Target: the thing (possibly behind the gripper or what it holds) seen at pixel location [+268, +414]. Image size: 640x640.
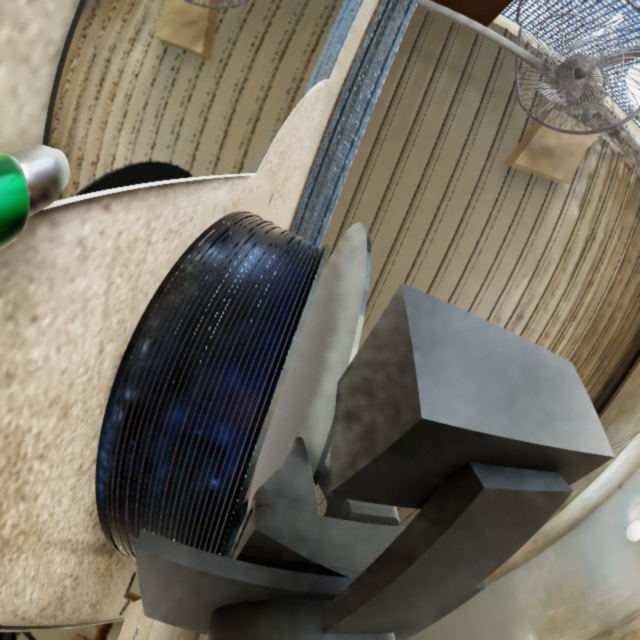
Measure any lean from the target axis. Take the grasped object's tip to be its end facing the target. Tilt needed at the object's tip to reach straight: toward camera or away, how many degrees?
Away, 4°
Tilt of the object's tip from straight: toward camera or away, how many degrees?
Toward, 4°
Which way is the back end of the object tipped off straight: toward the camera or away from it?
The back end is tipped away from the camera.
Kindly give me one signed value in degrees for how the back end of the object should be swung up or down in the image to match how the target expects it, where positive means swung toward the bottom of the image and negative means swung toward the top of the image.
+2°
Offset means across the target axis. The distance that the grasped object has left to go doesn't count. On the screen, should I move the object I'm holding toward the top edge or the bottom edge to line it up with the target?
bottom
